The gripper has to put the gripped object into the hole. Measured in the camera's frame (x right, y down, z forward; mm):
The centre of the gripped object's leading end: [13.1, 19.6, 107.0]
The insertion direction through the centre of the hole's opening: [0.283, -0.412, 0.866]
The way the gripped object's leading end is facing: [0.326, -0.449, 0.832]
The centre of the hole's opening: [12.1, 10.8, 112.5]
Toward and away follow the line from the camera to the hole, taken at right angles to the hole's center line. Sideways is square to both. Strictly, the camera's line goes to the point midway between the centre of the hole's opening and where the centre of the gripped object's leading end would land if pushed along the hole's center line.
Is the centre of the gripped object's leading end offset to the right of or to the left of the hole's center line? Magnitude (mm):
right, 4.6 mm
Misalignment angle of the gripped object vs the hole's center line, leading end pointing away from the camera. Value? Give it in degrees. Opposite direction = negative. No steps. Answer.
-3.2
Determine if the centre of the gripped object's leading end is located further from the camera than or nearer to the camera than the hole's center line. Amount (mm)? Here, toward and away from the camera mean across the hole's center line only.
further, 4.7 mm
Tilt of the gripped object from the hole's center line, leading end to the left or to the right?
right
